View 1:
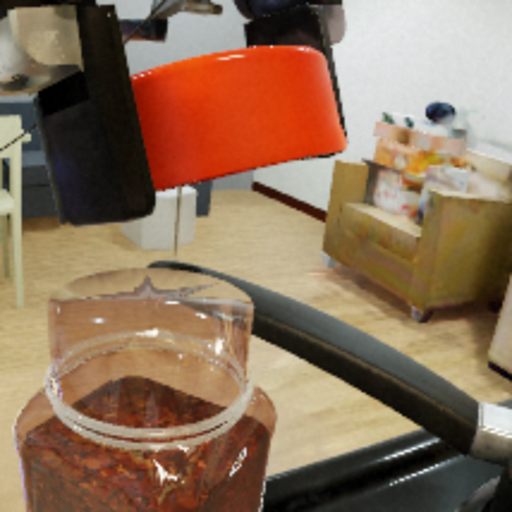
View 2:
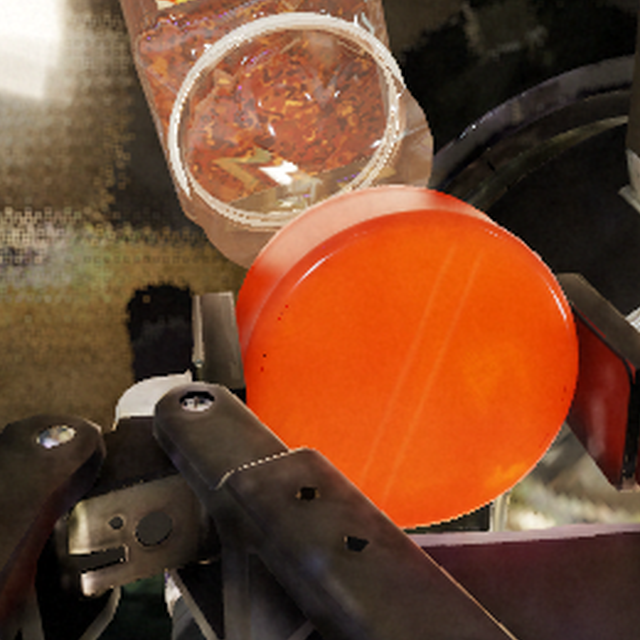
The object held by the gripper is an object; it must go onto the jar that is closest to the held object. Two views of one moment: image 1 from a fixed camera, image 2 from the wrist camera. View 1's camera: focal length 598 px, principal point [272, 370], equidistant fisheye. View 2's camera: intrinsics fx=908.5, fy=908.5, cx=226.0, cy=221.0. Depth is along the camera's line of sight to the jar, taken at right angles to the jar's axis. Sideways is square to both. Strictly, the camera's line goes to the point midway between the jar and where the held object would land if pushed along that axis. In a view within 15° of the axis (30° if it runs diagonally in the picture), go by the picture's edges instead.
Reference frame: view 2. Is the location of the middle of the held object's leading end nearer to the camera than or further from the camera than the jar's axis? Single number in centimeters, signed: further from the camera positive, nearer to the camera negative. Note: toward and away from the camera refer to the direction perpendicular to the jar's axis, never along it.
+1.50
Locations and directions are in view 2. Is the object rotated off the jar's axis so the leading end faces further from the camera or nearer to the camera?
Further
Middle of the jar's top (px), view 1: [151, 300]
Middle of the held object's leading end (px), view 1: [219, 177]
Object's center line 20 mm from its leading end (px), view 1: [198, 88]
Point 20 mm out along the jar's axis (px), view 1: [155, 220]
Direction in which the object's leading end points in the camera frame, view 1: [0.22, 0.92, 0.32]
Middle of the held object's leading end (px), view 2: [383, 333]
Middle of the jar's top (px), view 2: [315, 179]
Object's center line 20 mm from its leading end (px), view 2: [413, 375]
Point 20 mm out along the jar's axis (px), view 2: [344, 234]
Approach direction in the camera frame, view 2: [-0.19, -0.55, 0.81]
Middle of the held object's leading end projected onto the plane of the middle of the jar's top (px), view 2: [333, 234]
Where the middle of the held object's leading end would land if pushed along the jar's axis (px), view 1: [206, 315]
